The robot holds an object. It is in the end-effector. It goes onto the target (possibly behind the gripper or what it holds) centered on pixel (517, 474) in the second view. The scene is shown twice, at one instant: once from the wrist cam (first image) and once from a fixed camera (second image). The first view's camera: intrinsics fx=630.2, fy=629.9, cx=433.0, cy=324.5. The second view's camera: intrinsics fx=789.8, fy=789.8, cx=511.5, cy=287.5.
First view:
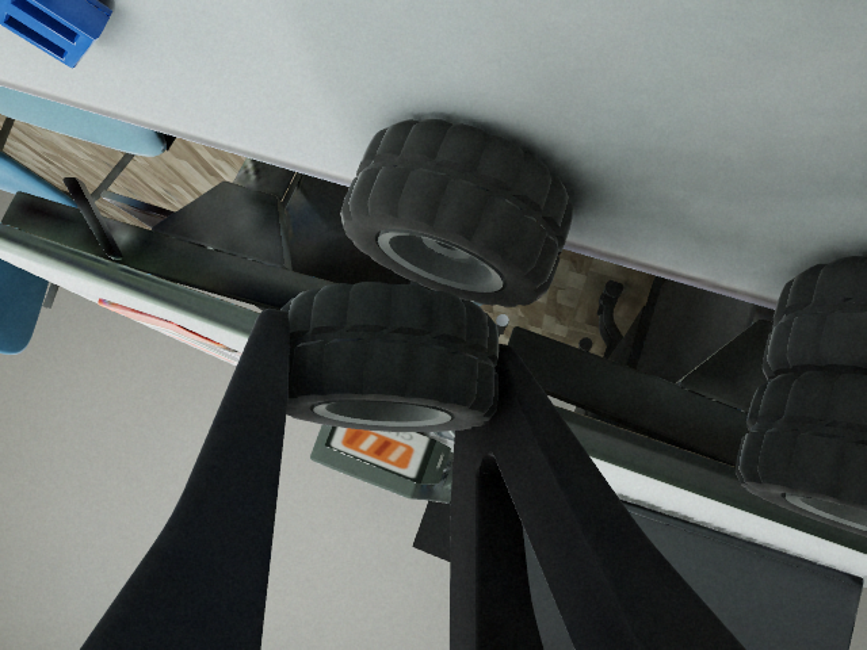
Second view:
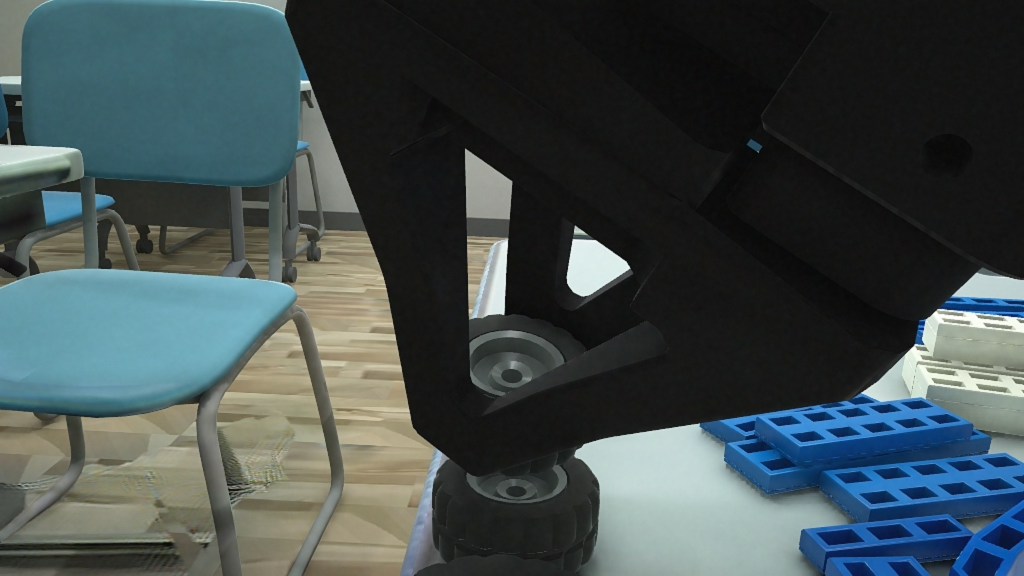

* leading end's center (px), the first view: (389, 317)
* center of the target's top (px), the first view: (438, 266)
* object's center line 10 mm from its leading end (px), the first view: (384, 388)
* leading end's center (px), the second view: (507, 419)
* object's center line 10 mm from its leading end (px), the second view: (511, 378)
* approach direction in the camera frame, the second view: [-0.04, 0.96, 0.27]
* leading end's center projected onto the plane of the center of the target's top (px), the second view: (505, 461)
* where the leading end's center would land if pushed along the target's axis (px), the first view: (411, 263)
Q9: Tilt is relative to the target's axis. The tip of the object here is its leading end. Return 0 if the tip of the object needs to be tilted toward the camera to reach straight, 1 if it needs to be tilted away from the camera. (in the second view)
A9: 0
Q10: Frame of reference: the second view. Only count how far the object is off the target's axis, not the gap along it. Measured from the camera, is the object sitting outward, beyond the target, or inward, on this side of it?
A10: Outward
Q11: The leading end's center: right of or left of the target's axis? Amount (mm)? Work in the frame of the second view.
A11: 2 mm left
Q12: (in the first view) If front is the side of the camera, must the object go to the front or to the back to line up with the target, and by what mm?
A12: To the front, 3 mm.
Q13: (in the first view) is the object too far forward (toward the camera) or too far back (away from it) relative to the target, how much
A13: too far back, 3 mm
